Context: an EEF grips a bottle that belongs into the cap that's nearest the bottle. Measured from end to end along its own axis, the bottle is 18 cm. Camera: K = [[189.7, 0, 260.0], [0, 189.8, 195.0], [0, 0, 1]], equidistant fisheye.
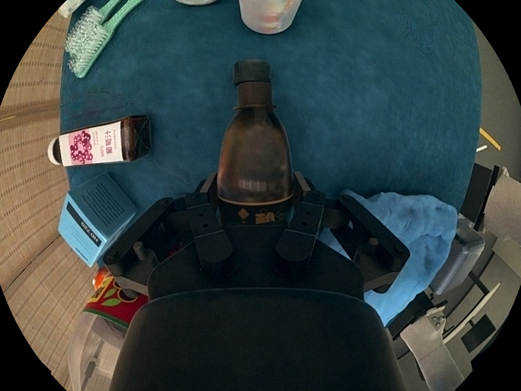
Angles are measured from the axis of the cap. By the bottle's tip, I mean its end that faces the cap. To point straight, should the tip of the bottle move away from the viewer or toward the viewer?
toward
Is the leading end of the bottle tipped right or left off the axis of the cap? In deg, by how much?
Right, 0.3 deg
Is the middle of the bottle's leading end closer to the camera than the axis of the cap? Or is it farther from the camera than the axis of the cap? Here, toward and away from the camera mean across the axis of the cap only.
Closer
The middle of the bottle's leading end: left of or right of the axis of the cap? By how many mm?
Right, 2 mm
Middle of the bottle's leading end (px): [254, 85]
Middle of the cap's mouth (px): [251, 84]
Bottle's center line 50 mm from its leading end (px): [255, 152]
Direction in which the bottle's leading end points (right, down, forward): [-0.01, -0.95, -0.32]
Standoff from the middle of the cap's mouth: 5 mm
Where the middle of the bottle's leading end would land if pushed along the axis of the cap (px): [254, 79]
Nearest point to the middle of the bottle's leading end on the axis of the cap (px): [251, 89]
